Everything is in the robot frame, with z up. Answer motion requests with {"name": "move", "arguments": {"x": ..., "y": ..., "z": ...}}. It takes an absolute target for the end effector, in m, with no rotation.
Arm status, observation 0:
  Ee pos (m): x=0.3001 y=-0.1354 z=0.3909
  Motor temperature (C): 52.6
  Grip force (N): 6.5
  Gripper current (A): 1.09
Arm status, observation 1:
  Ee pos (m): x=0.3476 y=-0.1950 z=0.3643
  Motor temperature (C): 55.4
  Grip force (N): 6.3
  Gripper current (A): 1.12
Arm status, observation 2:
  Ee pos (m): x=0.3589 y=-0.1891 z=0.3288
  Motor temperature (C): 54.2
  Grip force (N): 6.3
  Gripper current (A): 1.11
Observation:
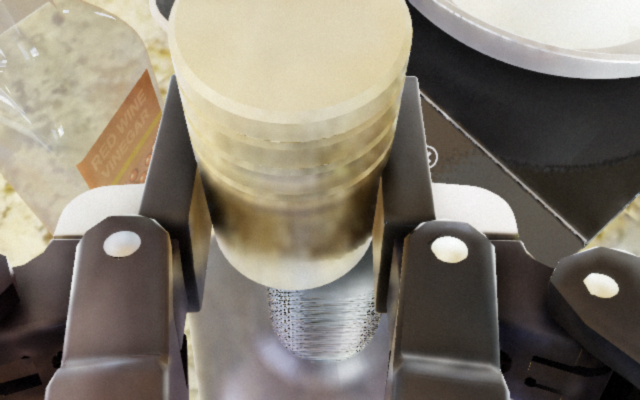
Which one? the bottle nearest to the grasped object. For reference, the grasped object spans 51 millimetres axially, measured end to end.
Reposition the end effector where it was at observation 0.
{"name": "move", "arguments": {"x": 0.3001, "y": -0.1354, "z": 0.3909}}
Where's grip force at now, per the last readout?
6.3 N
